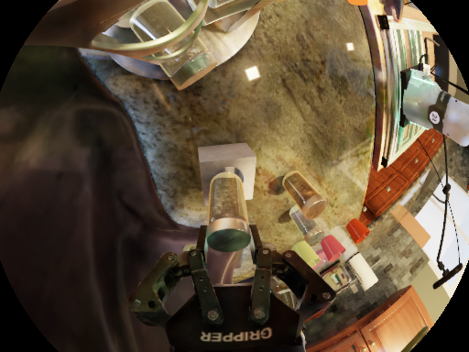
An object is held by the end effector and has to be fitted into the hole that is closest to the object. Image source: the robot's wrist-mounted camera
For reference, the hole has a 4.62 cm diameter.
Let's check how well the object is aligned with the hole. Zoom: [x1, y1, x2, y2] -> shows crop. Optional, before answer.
[140, 160, 260, 280]
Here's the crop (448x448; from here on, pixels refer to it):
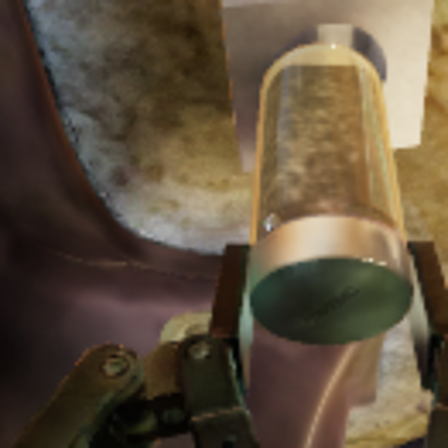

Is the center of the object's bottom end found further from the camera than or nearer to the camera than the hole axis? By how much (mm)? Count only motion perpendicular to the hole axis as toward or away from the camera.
0.6 mm further

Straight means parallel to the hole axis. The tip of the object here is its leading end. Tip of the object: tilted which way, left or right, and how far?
10.3° to the right

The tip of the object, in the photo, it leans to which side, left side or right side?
right
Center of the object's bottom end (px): (321, 90)
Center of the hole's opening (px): (327, 78)
